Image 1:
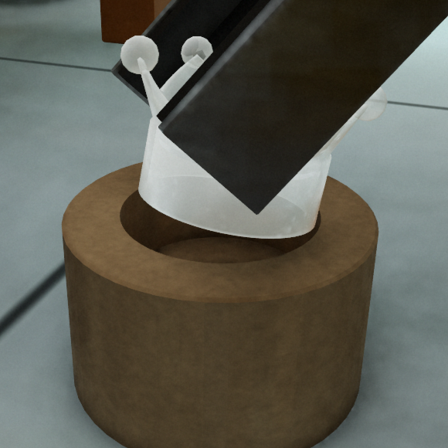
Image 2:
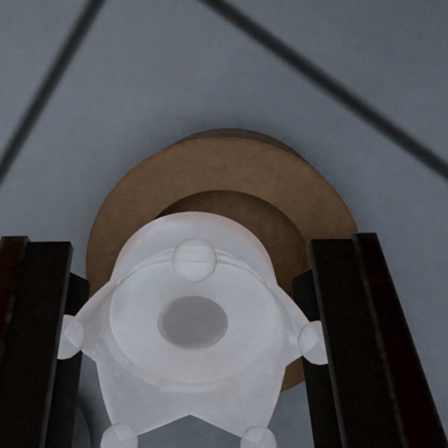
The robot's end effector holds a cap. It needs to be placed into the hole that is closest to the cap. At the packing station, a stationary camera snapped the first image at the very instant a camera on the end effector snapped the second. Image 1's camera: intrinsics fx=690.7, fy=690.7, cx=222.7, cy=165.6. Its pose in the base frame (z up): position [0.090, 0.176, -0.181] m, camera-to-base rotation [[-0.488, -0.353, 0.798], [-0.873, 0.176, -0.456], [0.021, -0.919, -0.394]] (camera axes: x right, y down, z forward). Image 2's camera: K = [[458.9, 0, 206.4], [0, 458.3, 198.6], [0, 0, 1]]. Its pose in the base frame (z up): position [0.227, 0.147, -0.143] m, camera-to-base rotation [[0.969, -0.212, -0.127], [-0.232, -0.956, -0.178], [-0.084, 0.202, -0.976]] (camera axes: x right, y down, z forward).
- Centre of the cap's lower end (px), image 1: [227, 203]
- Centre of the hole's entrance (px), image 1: [220, 211]
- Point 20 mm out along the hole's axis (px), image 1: [222, 128]
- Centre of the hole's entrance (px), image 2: [221, 278]
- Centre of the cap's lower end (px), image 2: [193, 283]
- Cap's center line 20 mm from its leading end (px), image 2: [192, 340]
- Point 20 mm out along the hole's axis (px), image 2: [216, 313]
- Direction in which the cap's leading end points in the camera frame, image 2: [-0.01, -0.40, 0.92]
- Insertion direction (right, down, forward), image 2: [0.08, -0.20, 0.98]
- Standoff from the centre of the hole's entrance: 5 mm
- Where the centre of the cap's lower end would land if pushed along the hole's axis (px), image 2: [196, 275]
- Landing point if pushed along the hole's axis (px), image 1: [226, 224]
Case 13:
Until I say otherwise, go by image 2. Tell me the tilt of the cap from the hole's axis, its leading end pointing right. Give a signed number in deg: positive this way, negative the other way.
-7
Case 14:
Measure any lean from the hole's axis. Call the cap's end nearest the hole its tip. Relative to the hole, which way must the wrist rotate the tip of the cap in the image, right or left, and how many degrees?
Right, 7 degrees
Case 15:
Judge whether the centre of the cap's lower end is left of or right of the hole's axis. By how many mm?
6 mm left
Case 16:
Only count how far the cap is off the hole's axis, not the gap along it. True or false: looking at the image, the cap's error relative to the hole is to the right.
False
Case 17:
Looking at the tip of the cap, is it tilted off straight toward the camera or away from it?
Toward
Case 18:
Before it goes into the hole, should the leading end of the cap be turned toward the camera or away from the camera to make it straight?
away
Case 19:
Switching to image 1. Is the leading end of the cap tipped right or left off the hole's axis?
Left
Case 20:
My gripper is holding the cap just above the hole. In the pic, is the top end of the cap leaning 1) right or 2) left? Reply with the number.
1
